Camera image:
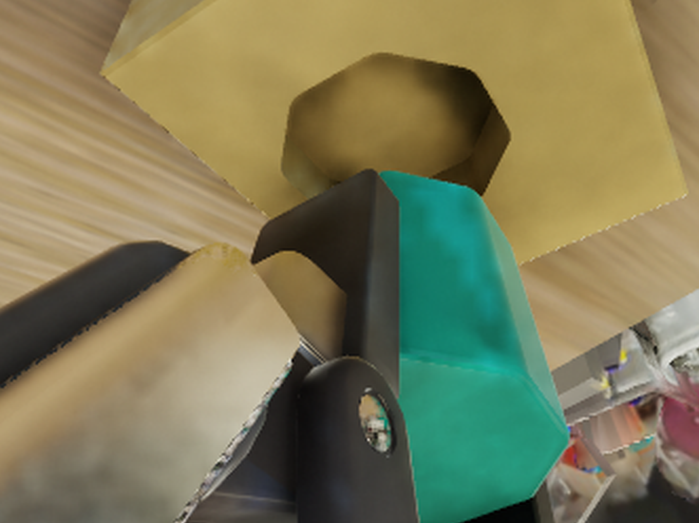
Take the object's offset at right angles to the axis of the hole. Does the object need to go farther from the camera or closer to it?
Closer to the camera, by 17.3 mm.
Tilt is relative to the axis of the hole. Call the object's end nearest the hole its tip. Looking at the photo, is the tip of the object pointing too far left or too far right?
It's pointing too far right.
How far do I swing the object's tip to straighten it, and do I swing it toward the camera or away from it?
12°, toward the camera
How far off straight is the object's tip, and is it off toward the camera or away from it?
12°, away from the camera
